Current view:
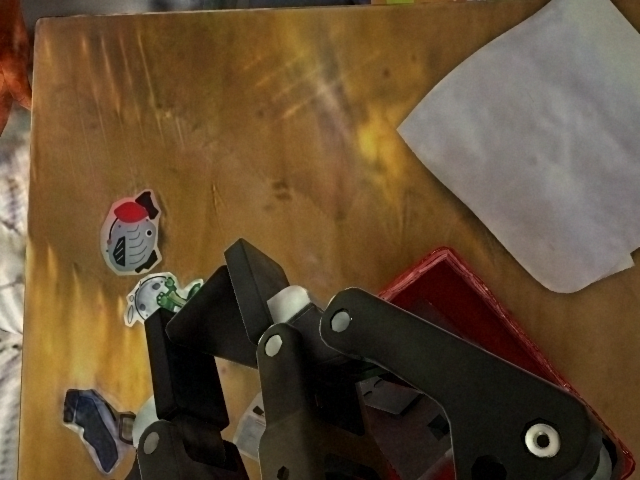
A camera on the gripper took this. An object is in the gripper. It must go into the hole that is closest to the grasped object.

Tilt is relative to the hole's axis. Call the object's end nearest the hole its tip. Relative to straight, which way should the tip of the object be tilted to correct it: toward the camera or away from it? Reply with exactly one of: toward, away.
away
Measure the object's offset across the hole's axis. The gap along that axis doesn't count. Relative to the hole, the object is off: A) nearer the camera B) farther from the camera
A
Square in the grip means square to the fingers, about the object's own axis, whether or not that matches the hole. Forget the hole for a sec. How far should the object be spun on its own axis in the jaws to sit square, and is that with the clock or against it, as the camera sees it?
8.9 degrees with the clock
